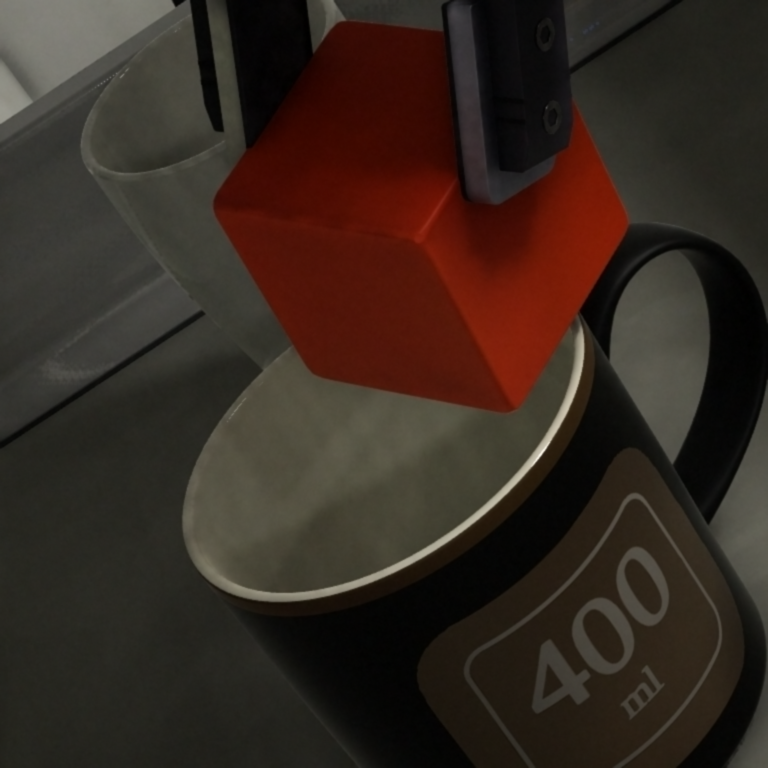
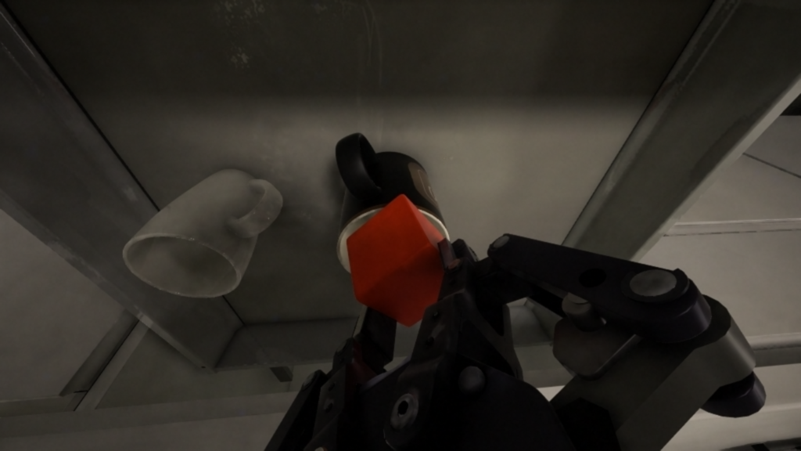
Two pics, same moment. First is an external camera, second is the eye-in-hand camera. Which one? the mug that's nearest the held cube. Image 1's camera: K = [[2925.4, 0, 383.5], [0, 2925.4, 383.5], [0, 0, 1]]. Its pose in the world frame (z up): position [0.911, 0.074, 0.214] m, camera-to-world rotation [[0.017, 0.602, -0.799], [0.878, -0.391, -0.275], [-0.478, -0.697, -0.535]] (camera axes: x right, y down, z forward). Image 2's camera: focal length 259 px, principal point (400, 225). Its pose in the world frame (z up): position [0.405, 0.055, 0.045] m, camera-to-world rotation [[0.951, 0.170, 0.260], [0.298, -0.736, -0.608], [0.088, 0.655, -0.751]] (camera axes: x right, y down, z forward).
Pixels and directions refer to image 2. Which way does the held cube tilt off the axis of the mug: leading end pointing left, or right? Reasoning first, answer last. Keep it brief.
Leading end at (395, 236)
30 mm back along its center line: (408, 266)
If it were straight, that would be at (399, 269)
The difference has a component of 9.1 px right
At about 1.65 px/mm, that's 9.1 / 1.65 = 5.5 mm
Its rear end leans asin(5.5 / 30) = 11° that way, so its leading end points left
So: left
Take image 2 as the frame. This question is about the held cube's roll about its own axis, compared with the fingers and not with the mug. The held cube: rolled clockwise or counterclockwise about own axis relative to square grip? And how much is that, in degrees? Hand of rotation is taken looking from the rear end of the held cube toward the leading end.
clockwise, 1°
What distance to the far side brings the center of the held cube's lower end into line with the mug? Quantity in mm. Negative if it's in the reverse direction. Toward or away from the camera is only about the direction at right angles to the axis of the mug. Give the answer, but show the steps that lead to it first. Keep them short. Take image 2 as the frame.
Image 2: leading end at (395, 236), mug at (394, 251)
Image 1: leading end at (471, 301), mug at (377, 427)
Let g be the gap along the axis, d the offset away from image 2's camera, and s the offset to the right in image 2
s ≈ 2.4 mm
In image 2 it looks -10.4 mm out along the axis: 0.73 g + 0.68 d - 0.01 s = -10.4
In image 1 it looks 28.8 mm across the axis (right is positive): -1.0 d + 0.02 s = 28.8
Solving: g = 12.6 mm, d = -28.8 mm
So: +28.8
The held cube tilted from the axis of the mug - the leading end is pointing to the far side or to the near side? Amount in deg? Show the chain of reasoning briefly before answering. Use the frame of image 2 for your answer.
If it were straight, the held cube would be seen about 44° from end-on
It's seen about 42° from end-on
Its rear end leans 44 - 42 = 2° to the near side, so its leading end points to the far side
So: far side, 2°
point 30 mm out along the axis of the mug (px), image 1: (302, 318)
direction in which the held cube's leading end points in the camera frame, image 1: [0.37, 0.63, 0.68]
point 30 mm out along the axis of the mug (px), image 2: (397, 281)
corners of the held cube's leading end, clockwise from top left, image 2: (344, 238), (402, 191), (441, 233), (390, 271)
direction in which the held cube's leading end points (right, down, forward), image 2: [-0.27, -0.59, 0.76]
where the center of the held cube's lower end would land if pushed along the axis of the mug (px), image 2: (394, 224)
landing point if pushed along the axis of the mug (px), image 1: (501, 347)
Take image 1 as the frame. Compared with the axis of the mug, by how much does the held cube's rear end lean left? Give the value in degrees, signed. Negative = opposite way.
-3
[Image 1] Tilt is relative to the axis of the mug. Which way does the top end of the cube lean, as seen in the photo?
Right
